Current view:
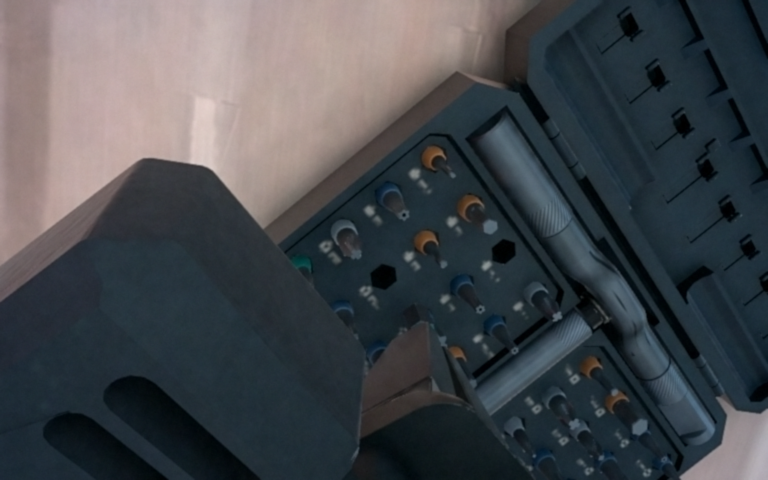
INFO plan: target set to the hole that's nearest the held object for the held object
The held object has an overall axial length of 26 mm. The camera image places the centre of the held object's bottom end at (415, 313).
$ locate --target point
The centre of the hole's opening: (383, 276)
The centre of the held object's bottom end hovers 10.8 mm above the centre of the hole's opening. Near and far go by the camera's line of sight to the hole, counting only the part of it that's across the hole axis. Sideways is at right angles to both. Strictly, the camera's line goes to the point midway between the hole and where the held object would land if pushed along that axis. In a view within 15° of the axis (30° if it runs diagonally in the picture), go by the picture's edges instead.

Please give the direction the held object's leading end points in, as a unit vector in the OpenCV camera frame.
[-0.15, -0.42, 0.89]

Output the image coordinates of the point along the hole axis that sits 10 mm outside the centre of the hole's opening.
(393, 293)

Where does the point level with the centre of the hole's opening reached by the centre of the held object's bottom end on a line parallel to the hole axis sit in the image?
(403, 295)

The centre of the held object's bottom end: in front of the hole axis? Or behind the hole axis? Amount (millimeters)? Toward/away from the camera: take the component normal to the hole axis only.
Behind, 8.4 mm

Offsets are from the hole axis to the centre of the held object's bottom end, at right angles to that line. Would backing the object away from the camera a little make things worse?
Yes

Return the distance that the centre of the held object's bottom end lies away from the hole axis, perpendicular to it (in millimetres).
8.7 mm
